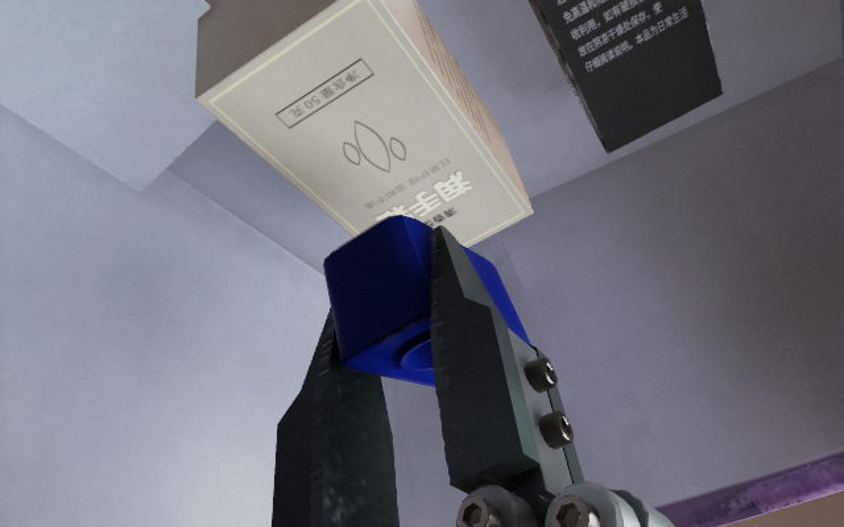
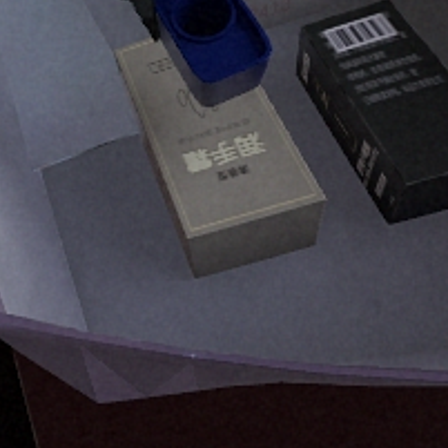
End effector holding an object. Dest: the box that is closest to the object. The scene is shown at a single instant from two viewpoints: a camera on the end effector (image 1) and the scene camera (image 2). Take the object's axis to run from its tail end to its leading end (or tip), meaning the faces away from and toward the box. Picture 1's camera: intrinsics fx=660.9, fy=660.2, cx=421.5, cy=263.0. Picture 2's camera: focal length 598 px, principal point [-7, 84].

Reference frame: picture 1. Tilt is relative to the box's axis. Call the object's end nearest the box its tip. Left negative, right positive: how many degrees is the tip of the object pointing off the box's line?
-4°
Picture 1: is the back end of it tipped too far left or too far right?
right
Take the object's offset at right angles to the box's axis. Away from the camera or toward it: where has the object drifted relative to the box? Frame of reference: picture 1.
Toward it
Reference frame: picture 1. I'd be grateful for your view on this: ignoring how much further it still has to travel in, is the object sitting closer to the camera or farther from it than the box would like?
closer
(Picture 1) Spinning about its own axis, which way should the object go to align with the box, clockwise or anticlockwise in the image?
It should go clockwise.
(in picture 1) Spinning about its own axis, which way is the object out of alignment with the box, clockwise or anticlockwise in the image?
It's out anticlockwise.
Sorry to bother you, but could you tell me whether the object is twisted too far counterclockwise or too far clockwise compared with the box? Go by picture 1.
Counterclockwise
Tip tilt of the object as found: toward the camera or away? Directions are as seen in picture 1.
As found, the tip is tilted 11° toward the camera.
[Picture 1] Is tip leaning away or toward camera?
toward
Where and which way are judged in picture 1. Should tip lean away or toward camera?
away
